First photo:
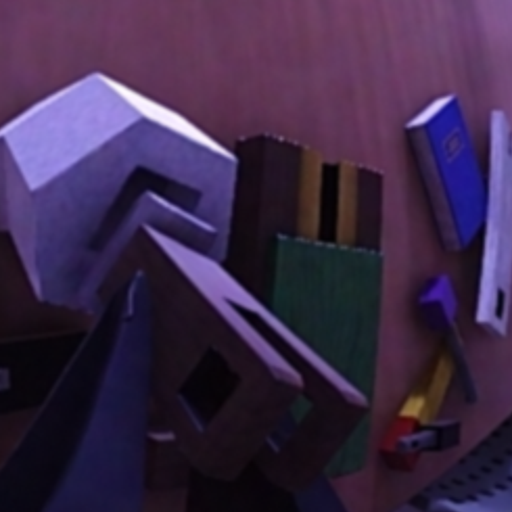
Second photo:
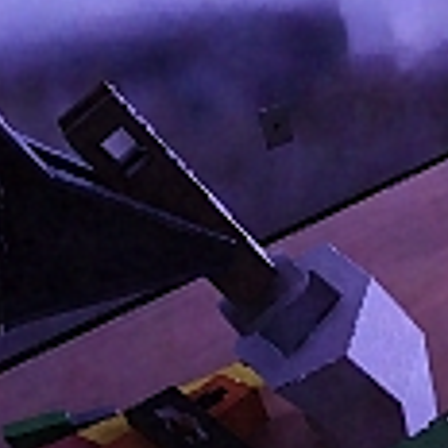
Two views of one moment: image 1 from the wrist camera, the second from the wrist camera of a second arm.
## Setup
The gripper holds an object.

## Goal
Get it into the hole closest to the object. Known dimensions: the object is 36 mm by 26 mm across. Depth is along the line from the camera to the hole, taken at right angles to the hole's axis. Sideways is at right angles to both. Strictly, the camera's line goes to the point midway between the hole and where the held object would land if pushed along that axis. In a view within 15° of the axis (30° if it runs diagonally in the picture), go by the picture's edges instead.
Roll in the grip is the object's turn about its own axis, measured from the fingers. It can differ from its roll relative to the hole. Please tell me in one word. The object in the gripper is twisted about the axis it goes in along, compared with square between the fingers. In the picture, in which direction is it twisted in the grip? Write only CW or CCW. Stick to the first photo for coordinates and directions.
CW
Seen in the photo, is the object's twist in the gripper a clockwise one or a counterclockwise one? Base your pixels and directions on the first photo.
It's a clockwise twist.
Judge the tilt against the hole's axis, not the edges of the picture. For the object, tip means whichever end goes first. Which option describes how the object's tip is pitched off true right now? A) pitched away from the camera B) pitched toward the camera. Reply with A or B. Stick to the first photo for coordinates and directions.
A
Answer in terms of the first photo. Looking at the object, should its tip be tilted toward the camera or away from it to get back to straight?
toward
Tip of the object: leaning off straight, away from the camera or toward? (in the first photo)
Away
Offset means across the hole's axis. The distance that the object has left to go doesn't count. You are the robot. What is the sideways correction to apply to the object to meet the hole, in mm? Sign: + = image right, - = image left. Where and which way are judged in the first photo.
+4.3 mm
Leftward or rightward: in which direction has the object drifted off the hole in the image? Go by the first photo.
Leftward
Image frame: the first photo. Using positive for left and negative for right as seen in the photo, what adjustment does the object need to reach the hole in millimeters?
-4.3 mm
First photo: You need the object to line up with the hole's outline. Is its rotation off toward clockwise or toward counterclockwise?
It's off toward clockwise.
